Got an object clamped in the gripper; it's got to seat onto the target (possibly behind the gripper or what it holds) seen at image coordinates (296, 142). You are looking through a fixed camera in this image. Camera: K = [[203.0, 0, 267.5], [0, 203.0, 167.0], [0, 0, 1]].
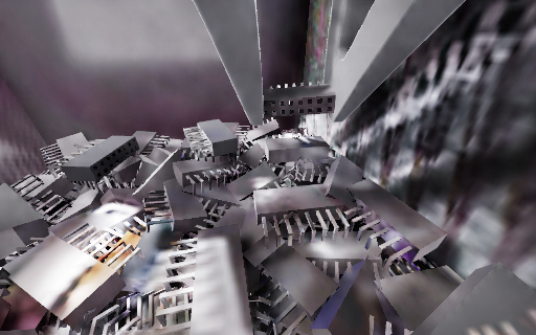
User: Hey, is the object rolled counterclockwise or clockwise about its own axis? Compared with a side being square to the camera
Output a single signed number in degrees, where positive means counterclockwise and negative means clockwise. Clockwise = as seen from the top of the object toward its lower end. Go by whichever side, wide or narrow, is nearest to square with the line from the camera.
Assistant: -4
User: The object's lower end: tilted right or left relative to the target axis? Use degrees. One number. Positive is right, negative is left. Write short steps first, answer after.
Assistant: Lower end at (297, 104)
10 mm back along its center line: (295, 70)
If it were straight, that would be at (300, 68)
The difference has a component of 4.3 px left
At about 3.61 px/mm, that's 4.3 / 3.61 = 1.2 mm
Its top leans asin(1.2 / 10) = 7° that way, so its lower end points right
Answer: 7
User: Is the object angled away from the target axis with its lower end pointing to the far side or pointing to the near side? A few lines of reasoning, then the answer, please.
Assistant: If it were straight, the object would be seen about 75° from end-on
It's seen about 65° from end-on
Its top leans 75 - 65 = 10° to the near side, so its lower end points to the far side
Answer: far side
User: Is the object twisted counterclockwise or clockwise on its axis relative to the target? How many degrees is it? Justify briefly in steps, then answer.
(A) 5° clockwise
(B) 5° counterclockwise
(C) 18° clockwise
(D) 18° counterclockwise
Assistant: Across its lower end, its midline runs from (265, 106) to (332, 101)
Matched to the target, that would run from (265, 111) to (330, 97)
So it's rolled about 18° clockwise
Answer: C
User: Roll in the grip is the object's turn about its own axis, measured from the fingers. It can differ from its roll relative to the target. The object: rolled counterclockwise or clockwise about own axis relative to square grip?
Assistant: clockwise
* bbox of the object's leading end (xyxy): [261, 93, 334, 117]
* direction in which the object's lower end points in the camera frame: [0.15, 0.74, 0.65]
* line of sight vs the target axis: 65°
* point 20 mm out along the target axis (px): (301, 79)
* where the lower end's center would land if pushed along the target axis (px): (294, 142)
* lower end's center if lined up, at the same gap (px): (299, 104)
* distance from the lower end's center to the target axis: 0.5 mm
